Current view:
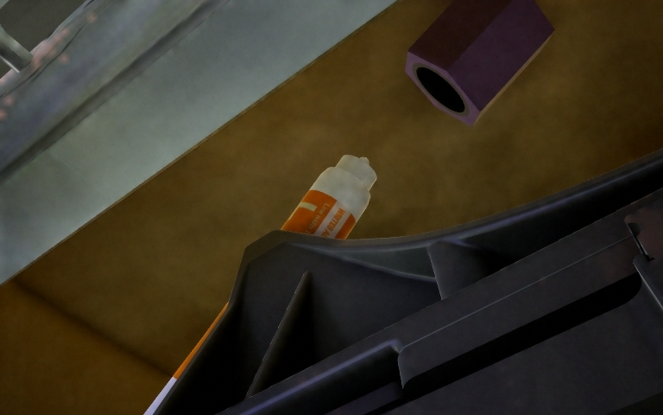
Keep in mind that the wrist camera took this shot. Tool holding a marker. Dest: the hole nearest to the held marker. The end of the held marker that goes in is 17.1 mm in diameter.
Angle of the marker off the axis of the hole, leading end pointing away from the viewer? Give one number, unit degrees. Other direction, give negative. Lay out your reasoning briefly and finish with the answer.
If it were straight, the marker would be seen about 81° from end-on
It's seen about 65° from end-on
Its rear end leans 81 - 65 = 16° toward the viewer, so its leading end points away from the viewer
Final answer: 16

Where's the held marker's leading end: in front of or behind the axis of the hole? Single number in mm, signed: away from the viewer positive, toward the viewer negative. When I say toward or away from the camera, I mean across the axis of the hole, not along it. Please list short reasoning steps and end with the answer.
Leading end at (366, 158), hole at (440, 90)
Gap along the axis ≈ 35.1 mm
Pushed straight in, it lands at (442, 76)
Its miss has a component of 11.4 px toward the viewer
Scale that way ≈ 1.04 px/mm
Offset = 11.4 / 1.04 = 11.0 mm
Final answer: -11.0

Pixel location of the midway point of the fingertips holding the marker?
(282, 257)

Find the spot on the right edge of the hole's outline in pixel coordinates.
(463, 111)

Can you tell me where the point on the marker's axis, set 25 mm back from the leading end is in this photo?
(321, 221)

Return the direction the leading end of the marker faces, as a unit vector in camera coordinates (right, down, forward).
[0.54, -0.77, 0.33]

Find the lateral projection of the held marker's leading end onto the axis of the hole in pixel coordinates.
(368, 167)

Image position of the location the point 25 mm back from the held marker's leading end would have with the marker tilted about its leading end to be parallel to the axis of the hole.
(311, 218)

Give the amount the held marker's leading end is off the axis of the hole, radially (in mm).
11.2 mm
